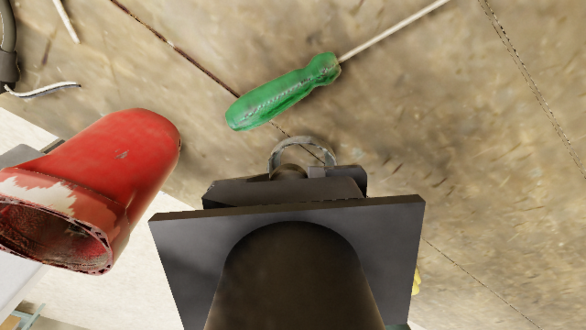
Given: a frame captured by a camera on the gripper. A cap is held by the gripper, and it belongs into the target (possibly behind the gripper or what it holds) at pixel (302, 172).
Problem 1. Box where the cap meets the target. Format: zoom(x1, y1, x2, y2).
zoom(210, 80, 370, 240)
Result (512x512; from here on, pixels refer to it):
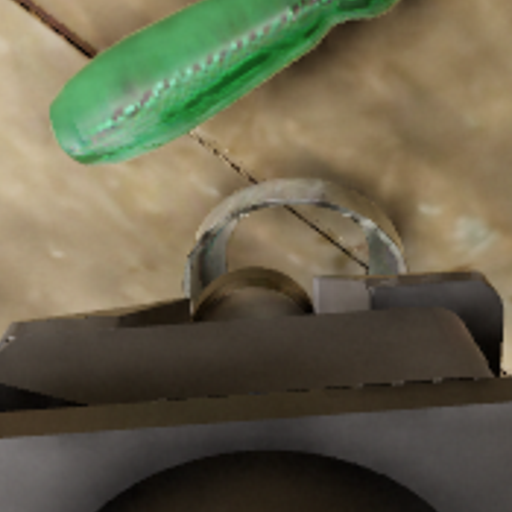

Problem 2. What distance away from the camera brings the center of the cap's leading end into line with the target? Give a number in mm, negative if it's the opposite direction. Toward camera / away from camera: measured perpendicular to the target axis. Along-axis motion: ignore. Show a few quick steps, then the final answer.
Leading end at [254, 324], target at [295, 295]
Gap along the axis ≈ 17.6 mm
Pushed straight in, it lands at [258, 280]
Its miss has a component of 11.8 px towards the camera
Scale that way ≈ 2.82 px/mm
Offset = 11.8 / 2.82 = 4.2 mm
Answer: 4.2

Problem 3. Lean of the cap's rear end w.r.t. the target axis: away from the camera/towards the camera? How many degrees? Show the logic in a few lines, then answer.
Leading end at [254, 324]
10 mm back along its center line: [254, 341]
If it were straight, that would be at [251, 351]
The difference has a component of 9.1 px towards the camera
At about 2.98 px/mm, that's 9.1 / 2.98 = 3.1 mm
Its rear end leans asin(3.1 / 10) = 18° that way, so its leading end points away from the camera
Answer: towards, 18°

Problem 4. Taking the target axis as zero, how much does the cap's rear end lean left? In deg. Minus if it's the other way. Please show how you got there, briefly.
Leading end at [254, 324]
10 mm back along its center line: [254, 341]
If it were straight, that would be at [251, 351]
The difference has a component of 2.8 px right
At about 4.1 px/mm, that's 2.8 / 4.1 = 0.7 mm
Its rear end leans asin(0.7 / 10) = 4° that way, so its leading end points left
Answer: -4
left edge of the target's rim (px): [189, 287]
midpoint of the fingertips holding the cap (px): [253, 312]
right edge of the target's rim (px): [403, 302]
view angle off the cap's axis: 24°
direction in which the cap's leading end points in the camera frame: [-0.03, -0.35, 0.94]
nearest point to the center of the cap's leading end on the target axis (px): [294, 339]
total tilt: 18°
